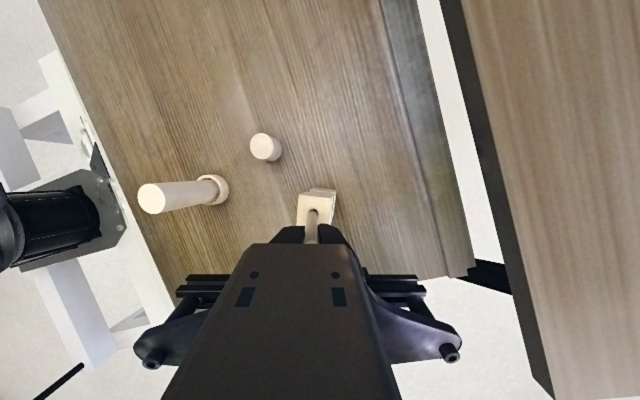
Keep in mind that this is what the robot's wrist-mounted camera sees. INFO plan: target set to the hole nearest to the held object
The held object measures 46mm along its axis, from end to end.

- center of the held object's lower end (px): (311, 216)
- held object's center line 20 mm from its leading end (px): (311, 227)
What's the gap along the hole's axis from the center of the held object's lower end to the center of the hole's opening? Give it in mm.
Unclear from this far: roughly 0 to 16 mm. A closer look would settle it.
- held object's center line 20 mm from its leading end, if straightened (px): (307, 223)
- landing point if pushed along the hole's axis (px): (313, 213)
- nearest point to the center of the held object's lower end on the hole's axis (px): (311, 217)
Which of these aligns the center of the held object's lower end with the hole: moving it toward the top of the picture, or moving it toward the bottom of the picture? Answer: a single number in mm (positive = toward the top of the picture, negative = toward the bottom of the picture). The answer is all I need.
-1
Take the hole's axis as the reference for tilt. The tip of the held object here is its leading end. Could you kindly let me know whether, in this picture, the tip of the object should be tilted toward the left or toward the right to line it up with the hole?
The tip should be tilted toward the right.
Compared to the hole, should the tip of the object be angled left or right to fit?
Right.
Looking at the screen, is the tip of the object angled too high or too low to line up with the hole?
Too high
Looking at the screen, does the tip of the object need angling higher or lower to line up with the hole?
Lower
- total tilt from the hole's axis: 12.1 degrees
